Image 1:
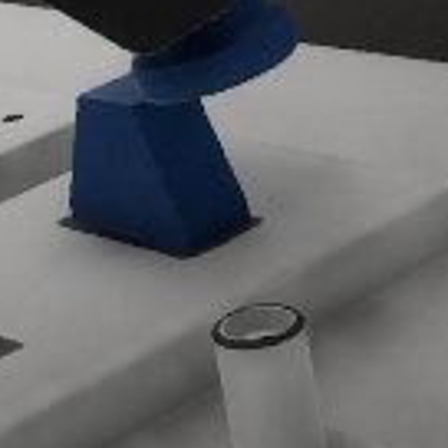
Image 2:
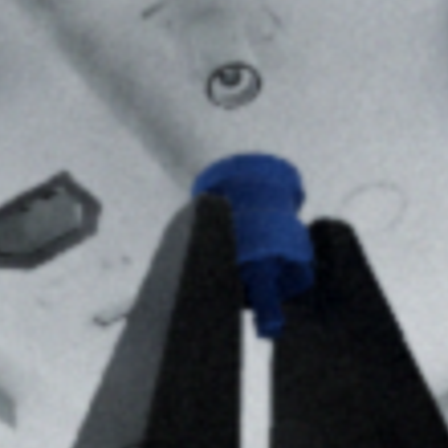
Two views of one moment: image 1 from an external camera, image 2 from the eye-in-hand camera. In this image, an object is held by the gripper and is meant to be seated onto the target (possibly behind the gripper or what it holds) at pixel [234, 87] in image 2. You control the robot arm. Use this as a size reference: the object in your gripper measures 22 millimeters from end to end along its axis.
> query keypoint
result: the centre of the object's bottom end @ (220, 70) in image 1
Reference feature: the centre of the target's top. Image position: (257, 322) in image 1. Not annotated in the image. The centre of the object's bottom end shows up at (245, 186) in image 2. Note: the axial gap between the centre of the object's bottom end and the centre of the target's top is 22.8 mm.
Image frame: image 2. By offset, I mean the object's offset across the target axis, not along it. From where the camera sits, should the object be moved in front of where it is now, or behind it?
behind
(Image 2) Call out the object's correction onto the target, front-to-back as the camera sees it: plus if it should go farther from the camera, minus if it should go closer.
+2.0 mm
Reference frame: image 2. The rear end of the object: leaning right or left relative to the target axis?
Left
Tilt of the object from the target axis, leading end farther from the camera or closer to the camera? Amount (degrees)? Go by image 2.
Closer, 8 degrees
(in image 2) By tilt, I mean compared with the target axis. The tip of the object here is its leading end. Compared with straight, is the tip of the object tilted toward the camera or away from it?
The tip is tilted 8° toward the camera.
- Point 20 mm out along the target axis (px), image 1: (220, 113)
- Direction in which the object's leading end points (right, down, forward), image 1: [0.35, 0.90, 0.26]
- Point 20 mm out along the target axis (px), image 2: (264, 176)
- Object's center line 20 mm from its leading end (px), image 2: (268, 316)
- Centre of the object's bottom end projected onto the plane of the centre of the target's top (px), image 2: (213, 83)
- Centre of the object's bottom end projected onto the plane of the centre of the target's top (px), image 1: (262, 306)
